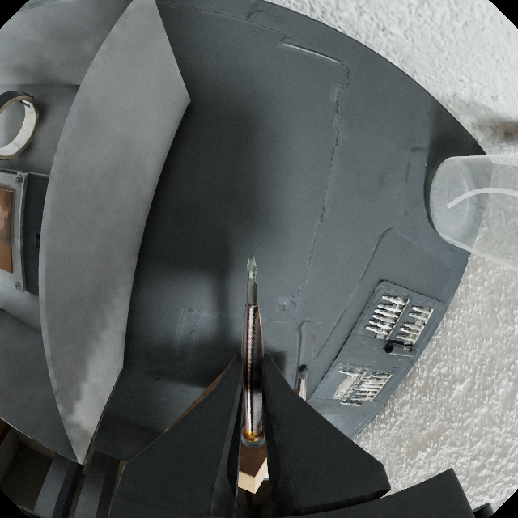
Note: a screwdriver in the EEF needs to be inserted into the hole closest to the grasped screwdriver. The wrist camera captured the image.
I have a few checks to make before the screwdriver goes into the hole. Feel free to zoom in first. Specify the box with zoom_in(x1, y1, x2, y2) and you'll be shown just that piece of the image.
zoom_in(200, 360, 300, 460)
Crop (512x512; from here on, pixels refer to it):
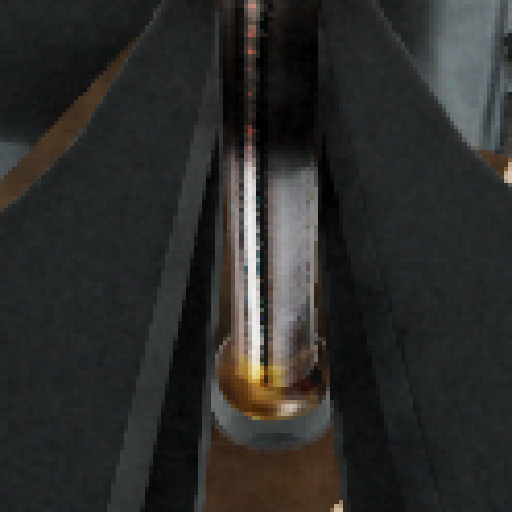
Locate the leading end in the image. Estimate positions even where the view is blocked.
(274, 380)
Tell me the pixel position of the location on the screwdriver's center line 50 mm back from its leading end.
(270, 88)
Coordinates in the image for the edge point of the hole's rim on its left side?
(209, 394)
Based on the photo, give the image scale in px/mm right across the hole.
8.7
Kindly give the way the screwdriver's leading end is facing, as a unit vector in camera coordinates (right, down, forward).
[-0.01, 0.96, 0.27]
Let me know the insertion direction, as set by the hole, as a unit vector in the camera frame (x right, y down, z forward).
[-0.01, 0.96, 0.28]
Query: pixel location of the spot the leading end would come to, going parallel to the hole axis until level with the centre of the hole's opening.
(274, 384)
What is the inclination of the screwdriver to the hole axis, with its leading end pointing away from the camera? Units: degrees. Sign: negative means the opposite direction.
-1
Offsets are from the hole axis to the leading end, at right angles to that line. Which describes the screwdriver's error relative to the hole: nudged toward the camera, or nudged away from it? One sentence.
It's nudged away from the camera.
